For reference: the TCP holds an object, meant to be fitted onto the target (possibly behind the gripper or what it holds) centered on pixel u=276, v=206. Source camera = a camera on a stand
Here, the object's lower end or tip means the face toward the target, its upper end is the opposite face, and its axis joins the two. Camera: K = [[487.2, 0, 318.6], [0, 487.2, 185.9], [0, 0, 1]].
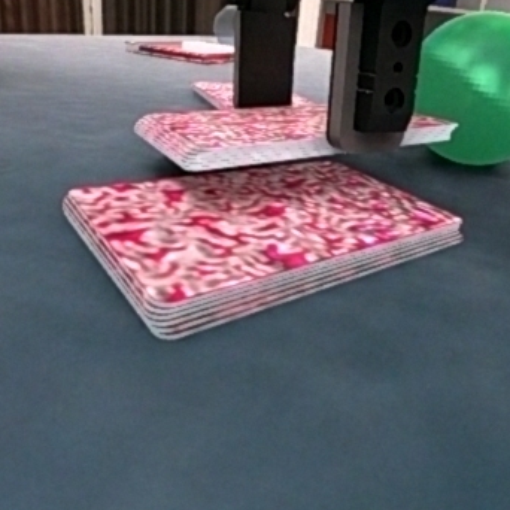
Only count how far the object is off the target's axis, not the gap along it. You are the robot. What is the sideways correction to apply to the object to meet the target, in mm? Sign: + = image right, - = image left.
-2 mm
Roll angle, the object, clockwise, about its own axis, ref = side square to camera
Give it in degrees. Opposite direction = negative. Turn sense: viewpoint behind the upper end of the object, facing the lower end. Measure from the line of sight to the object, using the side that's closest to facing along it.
-29.2
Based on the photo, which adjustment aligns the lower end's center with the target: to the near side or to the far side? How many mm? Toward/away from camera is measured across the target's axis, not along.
37 mm to the near side
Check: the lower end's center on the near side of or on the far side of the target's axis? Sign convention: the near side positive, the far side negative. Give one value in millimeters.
-37
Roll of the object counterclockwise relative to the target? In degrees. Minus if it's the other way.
-7.2
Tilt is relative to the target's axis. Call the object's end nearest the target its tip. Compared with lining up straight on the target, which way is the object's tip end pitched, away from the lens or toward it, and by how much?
Toward the lens, 2.3°
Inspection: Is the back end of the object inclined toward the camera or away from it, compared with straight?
The back end is inclined 2.3° away from the camera.
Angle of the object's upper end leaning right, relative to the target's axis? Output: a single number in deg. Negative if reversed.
-5.3
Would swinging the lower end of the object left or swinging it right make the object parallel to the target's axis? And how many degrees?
5.3° left
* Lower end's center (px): [292, 134]
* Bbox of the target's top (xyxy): [61, 159, 469, 310]
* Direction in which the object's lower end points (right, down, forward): [-0.02, 0.96, 0.29]
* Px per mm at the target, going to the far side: 1.4
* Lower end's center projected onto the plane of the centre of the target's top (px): [288, 165]
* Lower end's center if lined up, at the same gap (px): [280, 166]
